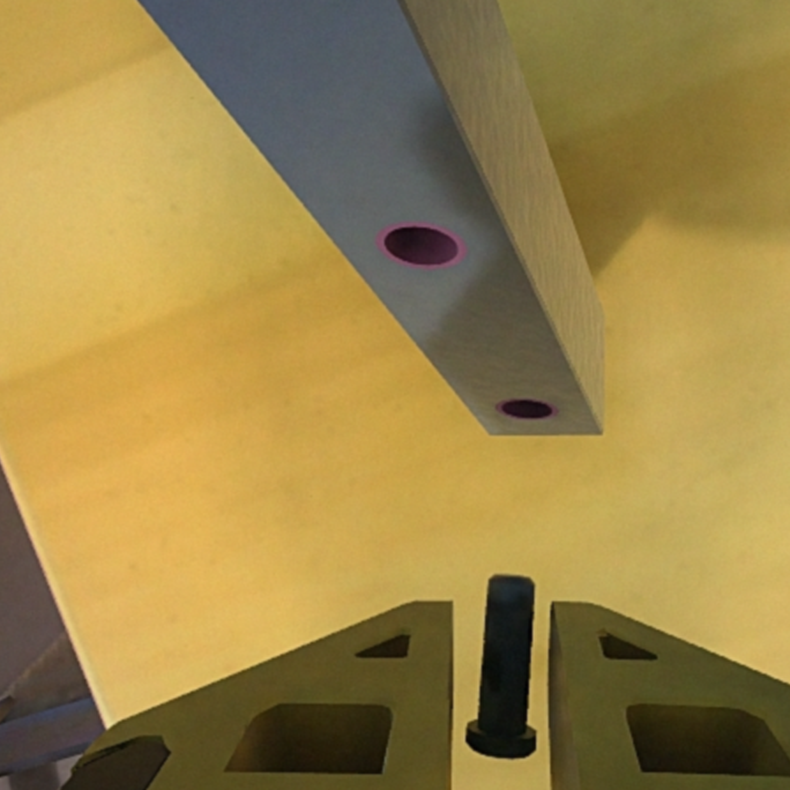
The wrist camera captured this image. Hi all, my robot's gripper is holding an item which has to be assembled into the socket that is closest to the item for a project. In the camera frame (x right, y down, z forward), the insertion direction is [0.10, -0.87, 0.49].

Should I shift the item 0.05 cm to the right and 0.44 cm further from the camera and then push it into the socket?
Not yet. Tilt the item's rear end 14 degrees nearer to the camera, pivoting on its leading end. Then make that move, and slide it straight in.
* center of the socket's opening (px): x=526, y=409
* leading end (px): x=512, y=575
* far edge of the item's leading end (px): x=512, y=573
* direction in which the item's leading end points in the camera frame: [0.09, -0.96, 0.26]
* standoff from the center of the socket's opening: 2.05 cm
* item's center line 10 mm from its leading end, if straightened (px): x=505, y=678
